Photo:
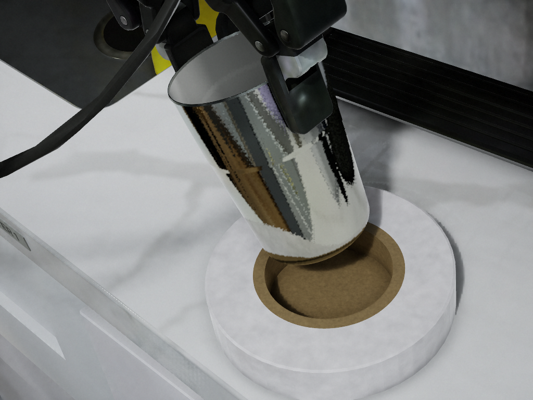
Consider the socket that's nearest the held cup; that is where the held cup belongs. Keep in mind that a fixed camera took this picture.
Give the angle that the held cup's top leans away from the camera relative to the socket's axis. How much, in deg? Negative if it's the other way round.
12

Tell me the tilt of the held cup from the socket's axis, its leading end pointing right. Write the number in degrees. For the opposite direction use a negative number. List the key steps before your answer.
Leading end at (320, 234)
50 mm back along its center line: (280, 151)
If it were straight, that would be at (309, 156)
The difference has a component of 28.3 px left
At about 2.22 px/mm, that's 28.3 / 2.22 = 12.7 mm
Its top leans asin(12.7 / 50) = 15° that way, so its leading end points right
=> 15

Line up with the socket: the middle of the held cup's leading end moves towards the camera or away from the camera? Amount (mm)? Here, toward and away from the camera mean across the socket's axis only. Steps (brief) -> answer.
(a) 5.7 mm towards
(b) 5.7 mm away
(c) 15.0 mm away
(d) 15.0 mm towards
Leading end at (320, 234), socket at (328, 269)
Gap along the axis ≈ 8.9 mm
Pushed straight in, it lands at (321, 246)
Its miss has a component of 23.0 px away from the camera
Scale that way ≈ 1.53 px/mm
Offset = 23.0 / 1.53 = 15.0 mm
=> d

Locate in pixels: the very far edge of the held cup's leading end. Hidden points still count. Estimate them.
(318, 206)

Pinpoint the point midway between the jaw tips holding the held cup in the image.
(266, 125)

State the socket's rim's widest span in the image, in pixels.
128

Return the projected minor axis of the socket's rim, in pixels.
94

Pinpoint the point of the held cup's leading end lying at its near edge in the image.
(321, 264)

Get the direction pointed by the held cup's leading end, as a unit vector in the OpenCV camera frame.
[0.39, 0.77, 0.50]

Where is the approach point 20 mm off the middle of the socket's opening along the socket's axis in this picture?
(324, 240)
